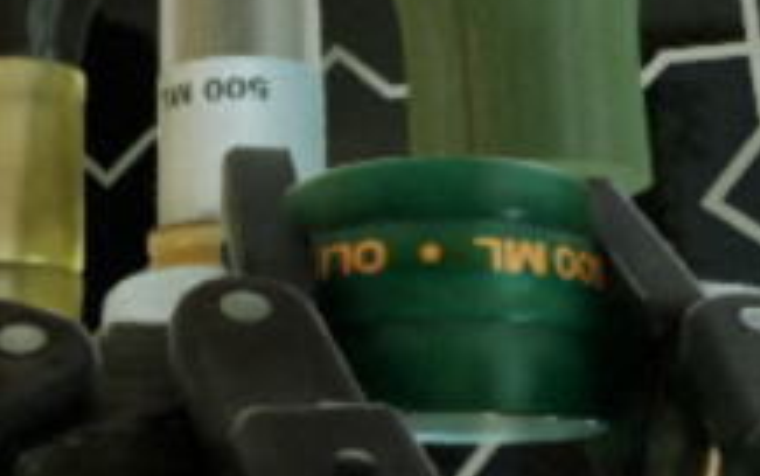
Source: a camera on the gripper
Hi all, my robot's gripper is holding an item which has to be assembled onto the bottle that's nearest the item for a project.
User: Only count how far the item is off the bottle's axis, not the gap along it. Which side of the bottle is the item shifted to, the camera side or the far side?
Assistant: The camera side, 13.2 mm.
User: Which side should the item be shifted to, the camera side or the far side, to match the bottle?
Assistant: The far side, 13.2 mm.
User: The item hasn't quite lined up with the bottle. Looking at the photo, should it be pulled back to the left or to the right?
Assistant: It should be pulled back to the right.
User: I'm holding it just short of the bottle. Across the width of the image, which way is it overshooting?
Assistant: To the left.
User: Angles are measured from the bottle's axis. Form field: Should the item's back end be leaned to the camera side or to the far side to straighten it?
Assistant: The back end should be leaned 2° to the far side.
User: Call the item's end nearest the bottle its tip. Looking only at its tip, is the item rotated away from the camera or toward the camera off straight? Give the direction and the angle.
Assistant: Away from the camera, 2°
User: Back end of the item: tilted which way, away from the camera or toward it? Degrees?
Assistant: Toward the camera, 2°
